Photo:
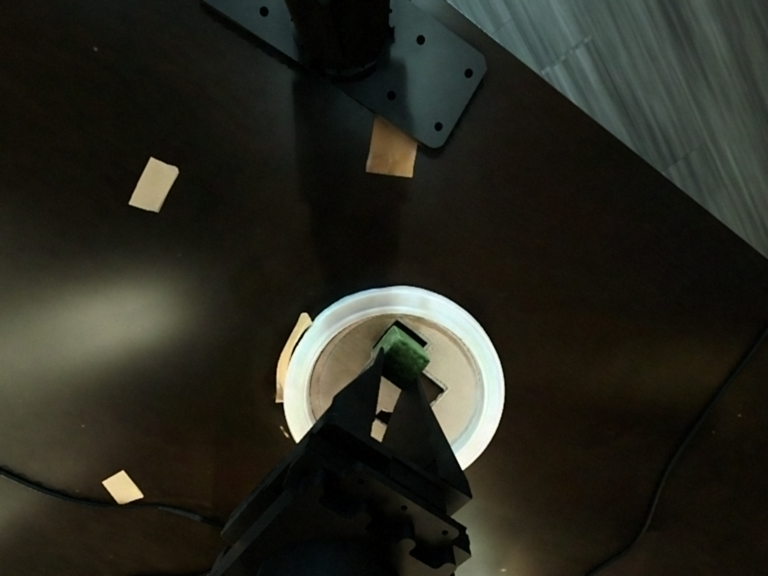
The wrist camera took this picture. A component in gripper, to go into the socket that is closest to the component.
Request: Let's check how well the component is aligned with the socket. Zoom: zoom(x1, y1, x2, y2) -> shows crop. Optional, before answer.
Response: zoom(320, 290, 470, 440)
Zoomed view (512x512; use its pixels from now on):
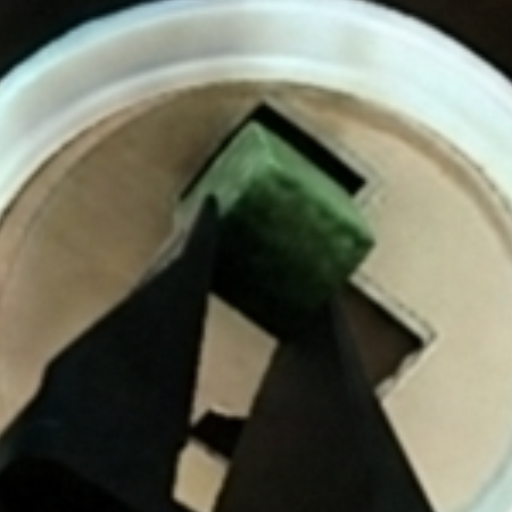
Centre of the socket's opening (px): (280, 190)
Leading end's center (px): (260, 202)
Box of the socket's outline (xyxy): [174, 89, 385, 286]
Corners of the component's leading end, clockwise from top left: (251, 115), (348, 191), (269, 285), (171, 213)
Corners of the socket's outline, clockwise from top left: (263, 89), (385, 179), (295, 286), (174, 201)
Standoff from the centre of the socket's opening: 4 mm
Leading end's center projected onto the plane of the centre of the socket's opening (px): (259, 195)
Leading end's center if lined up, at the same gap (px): (281, 197)
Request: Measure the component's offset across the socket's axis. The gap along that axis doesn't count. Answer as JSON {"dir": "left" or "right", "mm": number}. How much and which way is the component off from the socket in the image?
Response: {"dir": "left", "mm": 5}
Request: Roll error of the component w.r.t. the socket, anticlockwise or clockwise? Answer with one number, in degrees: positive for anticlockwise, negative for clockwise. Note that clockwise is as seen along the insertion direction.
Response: -2
